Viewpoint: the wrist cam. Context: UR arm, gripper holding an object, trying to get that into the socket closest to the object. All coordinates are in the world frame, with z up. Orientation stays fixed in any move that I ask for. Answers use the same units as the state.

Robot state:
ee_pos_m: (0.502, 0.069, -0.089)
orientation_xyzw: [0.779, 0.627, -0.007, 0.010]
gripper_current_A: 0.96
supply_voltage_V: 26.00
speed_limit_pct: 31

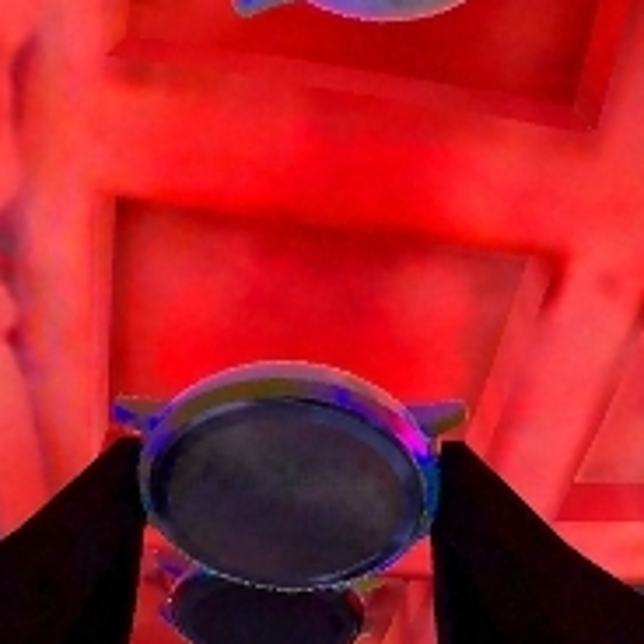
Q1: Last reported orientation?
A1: [0.779, 0.627, -0.007, 0.010]

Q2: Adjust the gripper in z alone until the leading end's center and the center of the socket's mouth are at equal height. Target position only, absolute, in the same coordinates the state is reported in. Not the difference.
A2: (0.502, 0.069, -0.101)
